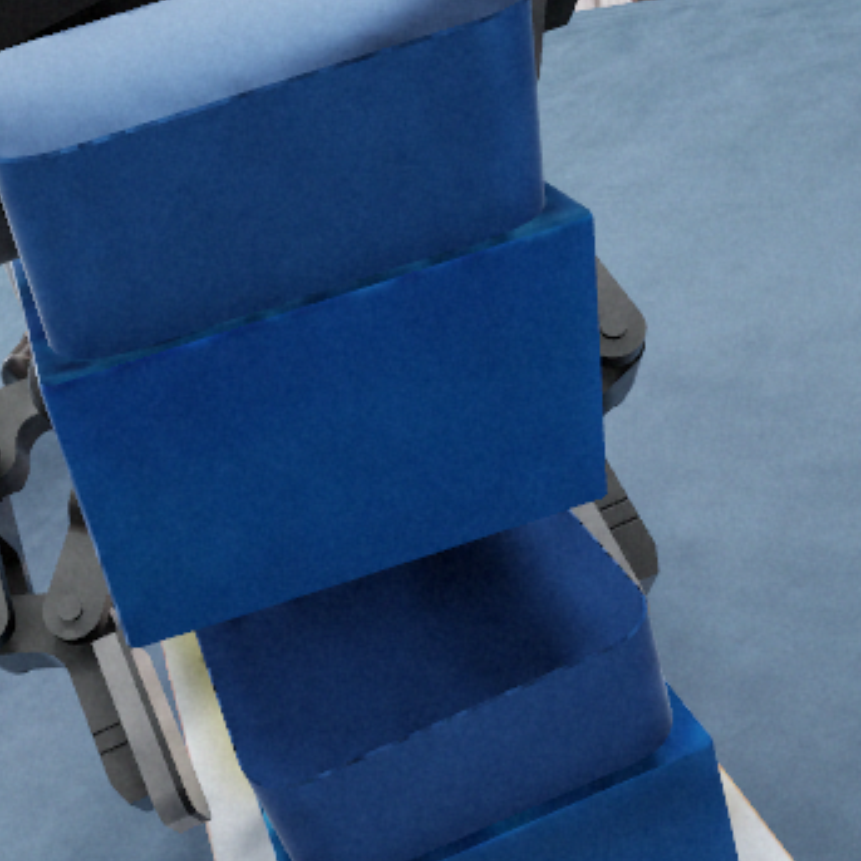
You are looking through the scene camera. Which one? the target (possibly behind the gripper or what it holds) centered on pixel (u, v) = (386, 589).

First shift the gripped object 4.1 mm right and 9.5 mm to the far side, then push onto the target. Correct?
Not yet. That move goes the wrong way. Swing the gripped object's rear end 9° left, pivoting on its leading end. Move the gripped object 4.1 mm right and 9.5 mm to the near side. Then guide it straight on.
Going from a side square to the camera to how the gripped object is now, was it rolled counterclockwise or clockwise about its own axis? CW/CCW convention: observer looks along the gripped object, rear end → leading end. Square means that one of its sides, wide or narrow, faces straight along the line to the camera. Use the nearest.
counterclockwise
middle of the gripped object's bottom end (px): [302, 458]
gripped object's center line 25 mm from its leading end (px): [268, 301]
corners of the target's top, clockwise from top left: [170, 566], [492, 418], [673, 621], [251, 808]
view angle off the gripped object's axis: 60°
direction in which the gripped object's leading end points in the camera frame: [0.24, 0.79, 0.57]
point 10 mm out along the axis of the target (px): [366, 540]
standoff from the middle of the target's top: 21.2 mm
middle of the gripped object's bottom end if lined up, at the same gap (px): [342, 480]
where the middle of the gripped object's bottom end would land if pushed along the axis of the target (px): [346, 564]
